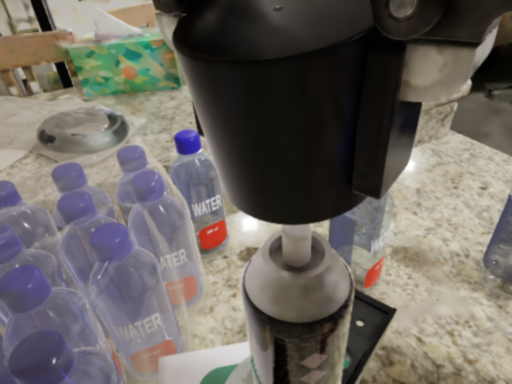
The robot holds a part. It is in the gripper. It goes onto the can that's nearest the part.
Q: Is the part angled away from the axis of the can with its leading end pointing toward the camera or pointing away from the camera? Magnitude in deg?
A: 9.9° away
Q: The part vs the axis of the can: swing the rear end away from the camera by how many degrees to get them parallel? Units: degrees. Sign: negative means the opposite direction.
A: 9.9
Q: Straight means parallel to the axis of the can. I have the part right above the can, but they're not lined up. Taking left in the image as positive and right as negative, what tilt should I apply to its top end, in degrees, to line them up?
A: -5.9°
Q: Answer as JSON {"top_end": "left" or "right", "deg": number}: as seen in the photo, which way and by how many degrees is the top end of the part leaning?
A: {"top_end": "left", "deg": 5.9}
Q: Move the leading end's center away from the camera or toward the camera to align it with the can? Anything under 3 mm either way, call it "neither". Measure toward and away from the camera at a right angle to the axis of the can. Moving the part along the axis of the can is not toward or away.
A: away
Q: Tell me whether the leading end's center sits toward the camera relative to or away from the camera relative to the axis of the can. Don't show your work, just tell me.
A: toward
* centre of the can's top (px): (296, 226)
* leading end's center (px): (298, 163)
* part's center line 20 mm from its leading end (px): (291, 110)
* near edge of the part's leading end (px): (300, 225)
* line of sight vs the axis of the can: 48.5°
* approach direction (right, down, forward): [0.07, 0.81, 0.58]
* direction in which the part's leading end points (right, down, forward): [0.18, 0.69, 0.70]
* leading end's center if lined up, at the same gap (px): (296, 147)
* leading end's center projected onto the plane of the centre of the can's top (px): (298, 244)
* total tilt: 11.5°
